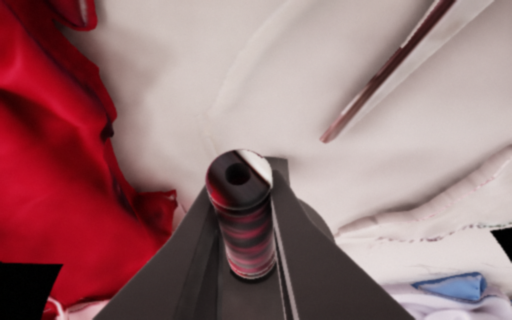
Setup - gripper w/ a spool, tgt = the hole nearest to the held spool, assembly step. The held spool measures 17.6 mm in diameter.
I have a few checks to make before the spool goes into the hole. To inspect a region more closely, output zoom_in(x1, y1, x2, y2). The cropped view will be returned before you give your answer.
zoom_in(130, 90, 360, 320)
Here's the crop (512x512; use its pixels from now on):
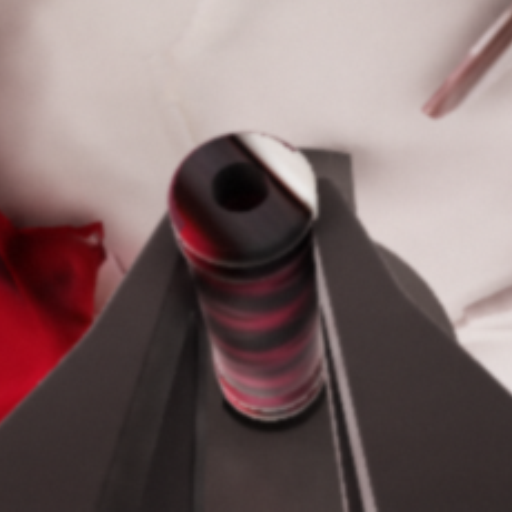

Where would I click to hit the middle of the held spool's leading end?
(271, 369)

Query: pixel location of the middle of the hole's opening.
(272, 375)

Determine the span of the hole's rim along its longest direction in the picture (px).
116 px

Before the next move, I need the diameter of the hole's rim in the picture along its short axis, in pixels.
108 px

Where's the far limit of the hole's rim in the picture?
(263, 324)

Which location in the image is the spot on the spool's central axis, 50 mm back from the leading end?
(243, 206)

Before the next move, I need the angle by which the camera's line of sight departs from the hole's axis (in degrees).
24°

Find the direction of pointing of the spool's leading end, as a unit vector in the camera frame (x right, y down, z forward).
[0.06, 0.57, 0.82]

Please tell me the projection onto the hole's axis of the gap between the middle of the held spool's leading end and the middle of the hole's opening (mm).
15 mm

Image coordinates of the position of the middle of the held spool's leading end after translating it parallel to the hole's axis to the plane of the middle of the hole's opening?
(278, 404)

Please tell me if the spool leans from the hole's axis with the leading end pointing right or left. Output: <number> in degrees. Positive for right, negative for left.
0

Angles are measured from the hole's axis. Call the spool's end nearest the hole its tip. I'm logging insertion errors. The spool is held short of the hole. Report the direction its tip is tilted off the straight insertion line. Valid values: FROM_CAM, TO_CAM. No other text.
FROM_CAM

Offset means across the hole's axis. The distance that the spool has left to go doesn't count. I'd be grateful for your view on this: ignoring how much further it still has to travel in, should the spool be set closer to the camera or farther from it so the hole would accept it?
farther
